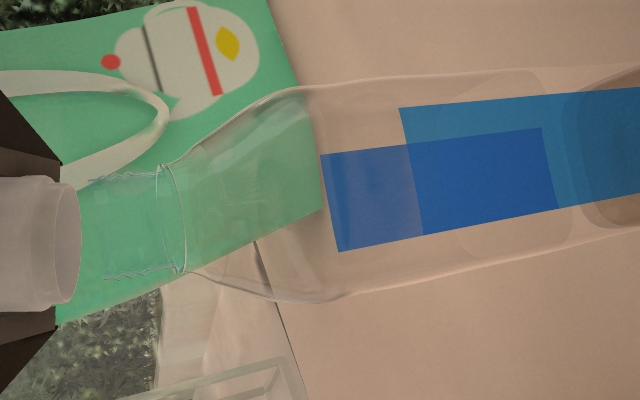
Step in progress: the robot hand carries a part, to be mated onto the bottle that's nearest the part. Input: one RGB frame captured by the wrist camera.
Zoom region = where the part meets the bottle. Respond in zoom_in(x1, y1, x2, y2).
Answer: zoom_in(0, 80, 230, 310)
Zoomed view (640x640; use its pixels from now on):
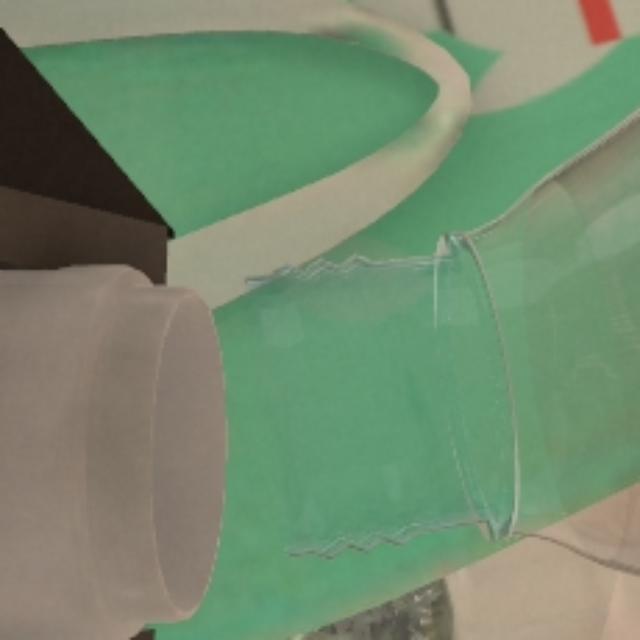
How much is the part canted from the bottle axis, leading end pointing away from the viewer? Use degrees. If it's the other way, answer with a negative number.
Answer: -13
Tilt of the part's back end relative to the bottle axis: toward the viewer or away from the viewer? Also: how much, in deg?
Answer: 13° away
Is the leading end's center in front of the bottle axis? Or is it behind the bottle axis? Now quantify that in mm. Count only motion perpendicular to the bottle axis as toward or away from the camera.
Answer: Hard to tell from this view: probably between 13 mm in front and 2 mm behind. I'd look again from closer, or from another side.
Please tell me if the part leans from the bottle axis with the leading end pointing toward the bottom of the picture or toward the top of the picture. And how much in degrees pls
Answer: 9° down
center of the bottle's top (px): (291, 413)
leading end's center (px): (192, 452)
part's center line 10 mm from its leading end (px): (69, 453)
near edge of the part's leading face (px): (148, 453)
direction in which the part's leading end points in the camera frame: [0.98, 0.00, 0.18]
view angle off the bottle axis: 86°
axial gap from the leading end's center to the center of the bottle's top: 9 mm
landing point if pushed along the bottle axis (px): (295, 436)
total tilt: 16°
